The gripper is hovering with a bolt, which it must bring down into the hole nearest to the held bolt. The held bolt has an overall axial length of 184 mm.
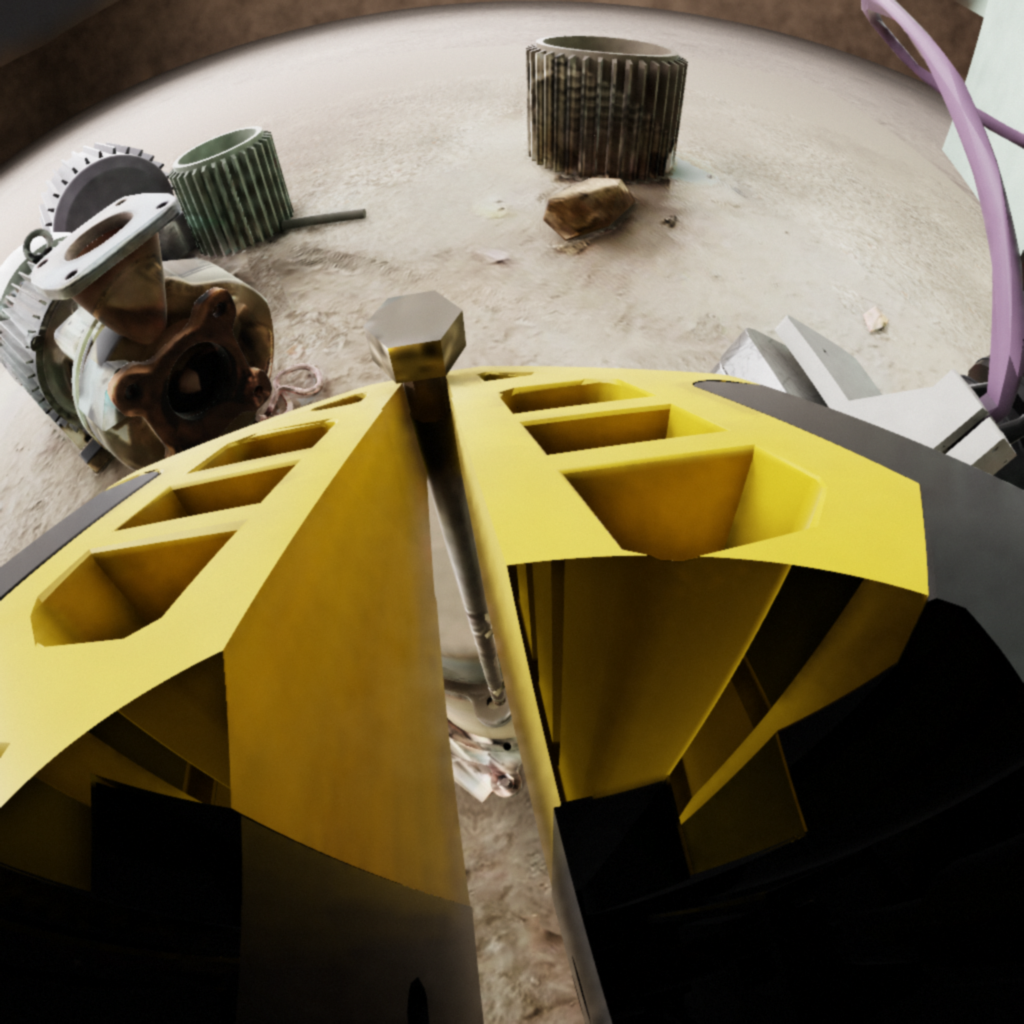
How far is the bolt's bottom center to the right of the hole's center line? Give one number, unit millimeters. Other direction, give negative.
3.1
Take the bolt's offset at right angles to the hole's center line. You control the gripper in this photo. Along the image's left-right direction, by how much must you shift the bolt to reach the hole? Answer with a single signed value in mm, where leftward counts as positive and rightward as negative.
+3.1 mm
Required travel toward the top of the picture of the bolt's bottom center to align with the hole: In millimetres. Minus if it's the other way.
1.0
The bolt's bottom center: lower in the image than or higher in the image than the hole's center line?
Lower
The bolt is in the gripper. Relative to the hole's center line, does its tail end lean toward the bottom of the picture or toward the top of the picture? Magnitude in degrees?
Up, 1°
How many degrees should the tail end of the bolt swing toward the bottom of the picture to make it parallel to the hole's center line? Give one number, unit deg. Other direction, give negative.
1
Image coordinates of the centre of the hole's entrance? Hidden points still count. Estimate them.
[493, 702]
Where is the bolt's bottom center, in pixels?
[499, 700]
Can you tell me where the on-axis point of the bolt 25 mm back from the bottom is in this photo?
[495, 686]
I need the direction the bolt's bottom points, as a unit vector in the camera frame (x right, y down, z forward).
[0.03, 0.53, 0.85]
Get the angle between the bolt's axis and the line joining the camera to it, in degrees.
12°
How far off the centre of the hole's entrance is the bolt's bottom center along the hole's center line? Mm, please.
Hard to tell from nearly end-on: probably 5 to 29 mm. A side view would settle it.
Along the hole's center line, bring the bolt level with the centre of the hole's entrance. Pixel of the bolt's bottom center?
[500, 704]
